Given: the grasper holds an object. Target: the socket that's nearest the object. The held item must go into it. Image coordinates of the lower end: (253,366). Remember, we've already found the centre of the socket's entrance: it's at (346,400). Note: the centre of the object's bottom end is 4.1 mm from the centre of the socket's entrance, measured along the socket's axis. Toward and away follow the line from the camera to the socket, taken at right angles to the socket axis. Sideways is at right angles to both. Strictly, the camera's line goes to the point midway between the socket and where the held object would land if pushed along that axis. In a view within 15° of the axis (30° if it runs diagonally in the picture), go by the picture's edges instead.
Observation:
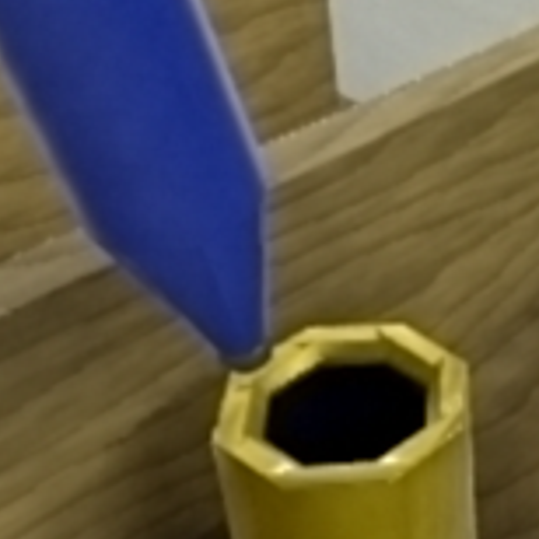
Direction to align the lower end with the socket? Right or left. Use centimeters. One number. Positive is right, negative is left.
0.6

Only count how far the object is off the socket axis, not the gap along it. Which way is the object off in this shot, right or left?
It's off to the left.

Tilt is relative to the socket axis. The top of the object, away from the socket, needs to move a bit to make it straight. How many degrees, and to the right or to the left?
10.1° to the right
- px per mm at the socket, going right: 14.7
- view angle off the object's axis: 50.2°
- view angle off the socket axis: 46.2°
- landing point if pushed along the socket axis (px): (260,407)
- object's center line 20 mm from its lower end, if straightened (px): (214,131)
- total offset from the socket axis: 0.6 cm
